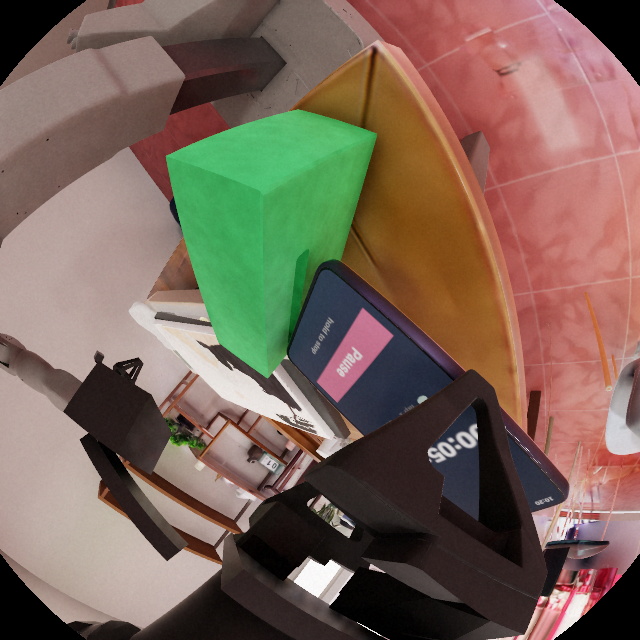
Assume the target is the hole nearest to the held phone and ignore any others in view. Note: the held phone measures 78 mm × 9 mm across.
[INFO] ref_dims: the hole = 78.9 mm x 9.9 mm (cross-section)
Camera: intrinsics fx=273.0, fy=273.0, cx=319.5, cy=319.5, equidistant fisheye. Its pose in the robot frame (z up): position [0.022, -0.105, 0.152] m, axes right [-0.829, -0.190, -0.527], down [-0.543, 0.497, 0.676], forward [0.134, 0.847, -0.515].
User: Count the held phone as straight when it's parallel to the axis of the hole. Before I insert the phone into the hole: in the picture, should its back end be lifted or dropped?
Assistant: Lifted
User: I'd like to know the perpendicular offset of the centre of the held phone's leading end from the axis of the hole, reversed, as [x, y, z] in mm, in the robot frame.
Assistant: [0.1, -2.4, 1.1]
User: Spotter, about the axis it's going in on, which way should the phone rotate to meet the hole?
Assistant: Counterclockwise
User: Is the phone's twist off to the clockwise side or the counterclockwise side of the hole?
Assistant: clockwise
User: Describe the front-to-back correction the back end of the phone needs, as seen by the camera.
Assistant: Leaning away from the camera
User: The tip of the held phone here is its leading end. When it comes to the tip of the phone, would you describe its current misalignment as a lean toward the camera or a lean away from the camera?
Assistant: Away
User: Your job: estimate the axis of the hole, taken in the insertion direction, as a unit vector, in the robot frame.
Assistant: [1.00, 0.05, 0.00]
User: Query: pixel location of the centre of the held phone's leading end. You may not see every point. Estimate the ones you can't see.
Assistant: (303, 311)
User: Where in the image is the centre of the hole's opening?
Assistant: (296, 306)
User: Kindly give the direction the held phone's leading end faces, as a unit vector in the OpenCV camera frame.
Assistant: [-0.69, -0.66, 0.30]
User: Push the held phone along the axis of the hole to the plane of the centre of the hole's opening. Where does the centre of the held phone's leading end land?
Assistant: (296, 307)
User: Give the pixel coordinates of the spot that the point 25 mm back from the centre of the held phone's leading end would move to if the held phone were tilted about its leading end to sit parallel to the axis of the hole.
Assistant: (343, 336)
